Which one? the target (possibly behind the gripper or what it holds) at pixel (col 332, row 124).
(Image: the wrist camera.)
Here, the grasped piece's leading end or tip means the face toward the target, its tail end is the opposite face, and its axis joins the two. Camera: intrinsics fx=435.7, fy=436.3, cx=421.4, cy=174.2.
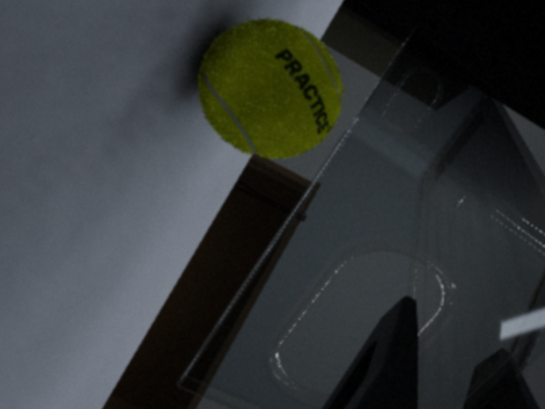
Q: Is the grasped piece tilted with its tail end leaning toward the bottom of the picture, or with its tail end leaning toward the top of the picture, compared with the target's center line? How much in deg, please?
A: Down, 5°

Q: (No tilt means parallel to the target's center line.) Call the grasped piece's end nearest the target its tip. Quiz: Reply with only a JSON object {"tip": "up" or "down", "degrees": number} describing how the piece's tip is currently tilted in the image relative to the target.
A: {"tip": "up", "degrees": 5}

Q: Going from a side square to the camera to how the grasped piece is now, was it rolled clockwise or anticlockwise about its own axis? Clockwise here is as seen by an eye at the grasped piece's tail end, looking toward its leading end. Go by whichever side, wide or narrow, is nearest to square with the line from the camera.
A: Anticlockwise

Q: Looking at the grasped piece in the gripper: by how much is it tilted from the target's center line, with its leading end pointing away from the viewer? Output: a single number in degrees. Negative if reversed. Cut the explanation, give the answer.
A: -1

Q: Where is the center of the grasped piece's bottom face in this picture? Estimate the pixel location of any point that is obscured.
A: [348, 125]

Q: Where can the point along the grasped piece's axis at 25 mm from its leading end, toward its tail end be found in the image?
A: [390, 153]

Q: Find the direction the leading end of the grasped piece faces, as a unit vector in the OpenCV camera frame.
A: [-0.81, -0.55, -0.20]

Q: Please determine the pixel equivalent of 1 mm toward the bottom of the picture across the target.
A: 2.0

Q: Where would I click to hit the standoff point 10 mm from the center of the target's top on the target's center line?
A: [350, 134]

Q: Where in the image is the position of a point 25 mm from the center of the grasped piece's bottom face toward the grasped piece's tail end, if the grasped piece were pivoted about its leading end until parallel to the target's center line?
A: [392, 149]

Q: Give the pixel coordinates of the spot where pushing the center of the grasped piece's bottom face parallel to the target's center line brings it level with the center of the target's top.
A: [336, 118]

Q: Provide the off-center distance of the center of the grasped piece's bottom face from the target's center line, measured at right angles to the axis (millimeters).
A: 4.3 mm
